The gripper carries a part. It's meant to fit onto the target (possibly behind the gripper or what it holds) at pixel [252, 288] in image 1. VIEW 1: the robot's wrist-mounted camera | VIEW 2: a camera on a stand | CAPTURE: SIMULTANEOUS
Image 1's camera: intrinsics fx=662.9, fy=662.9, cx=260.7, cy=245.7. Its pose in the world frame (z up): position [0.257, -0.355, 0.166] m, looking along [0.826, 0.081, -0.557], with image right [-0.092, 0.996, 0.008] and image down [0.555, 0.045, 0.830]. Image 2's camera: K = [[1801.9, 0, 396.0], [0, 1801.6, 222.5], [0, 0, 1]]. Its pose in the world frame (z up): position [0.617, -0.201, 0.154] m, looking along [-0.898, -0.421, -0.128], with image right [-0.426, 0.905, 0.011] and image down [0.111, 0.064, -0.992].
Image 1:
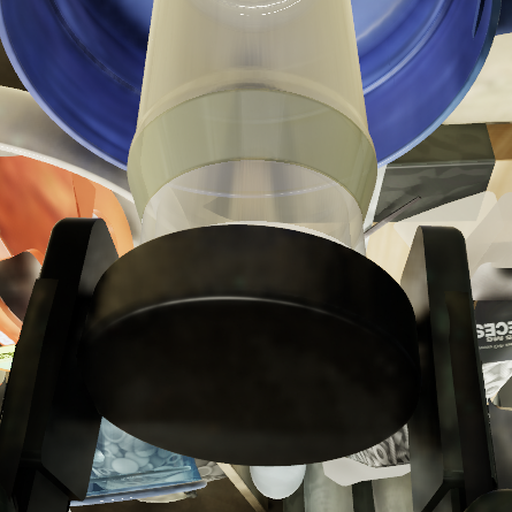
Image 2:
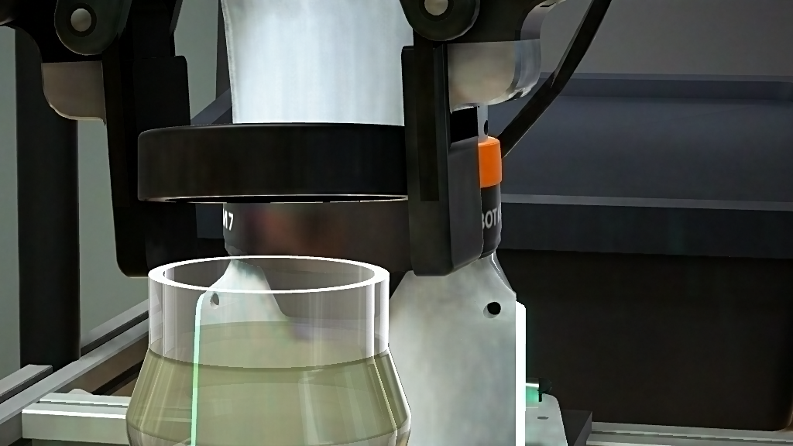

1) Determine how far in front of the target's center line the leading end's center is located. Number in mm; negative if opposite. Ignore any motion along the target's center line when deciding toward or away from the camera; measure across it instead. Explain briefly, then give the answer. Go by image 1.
Image 1: leading end at (252,332), target at (252,288)
Image 2: leading end at (285,199), target at (269,273)
Let g be the gap along the axis, d the offset away from image 1's camera, and s the offset to the right in image 1
s ≈ -0.1 mm
In image 1 it looks 6.8 mm out along the axis: 0.86 g + 0.5 d = 6.8
In image 2 it looks 12.6 mm out along the axis: 0.99 g - 0.14 d - 0.06 s = 12.6
Solving: g = 11.8 mm, d = -6.7 mm
Answer: 6.7

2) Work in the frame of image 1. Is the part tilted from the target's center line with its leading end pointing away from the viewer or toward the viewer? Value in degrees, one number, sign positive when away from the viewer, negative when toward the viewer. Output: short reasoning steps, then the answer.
If it were straight, the part would be seen about 64° from end-on
It's seen about 56° from end-on
Its back end leans 64 - 56 = 8° toward the viewer, so its leading end points away from the viewer
Answer: 8

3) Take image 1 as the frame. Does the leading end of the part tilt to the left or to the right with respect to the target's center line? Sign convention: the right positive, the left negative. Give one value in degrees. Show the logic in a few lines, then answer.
Leading end at (252,332)
10 mm back along its center line: (247,389)
If it were straight, that would be at (252,393)
The difference has a component of 4.8 px to the left
At about 6.82 px/mm, that's 4.8 / 6.82 = 0.7 mm
Its back end leans asin(0.7 / 10) = 4° that way, so its leading end points to the right
Answer: 4
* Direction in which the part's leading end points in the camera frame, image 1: [0.06, -0.75, 0.66]
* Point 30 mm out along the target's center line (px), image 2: (269,93)
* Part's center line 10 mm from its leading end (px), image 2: (285,140)
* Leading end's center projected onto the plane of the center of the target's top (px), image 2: (285,267)
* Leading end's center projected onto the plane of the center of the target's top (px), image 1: (252,268)

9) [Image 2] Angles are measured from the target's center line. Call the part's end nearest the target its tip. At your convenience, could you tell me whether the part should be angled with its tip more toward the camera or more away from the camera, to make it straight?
Away

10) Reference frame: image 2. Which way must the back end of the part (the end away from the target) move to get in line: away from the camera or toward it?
Toward it

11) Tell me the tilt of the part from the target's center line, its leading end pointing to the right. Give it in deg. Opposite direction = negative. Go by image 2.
1
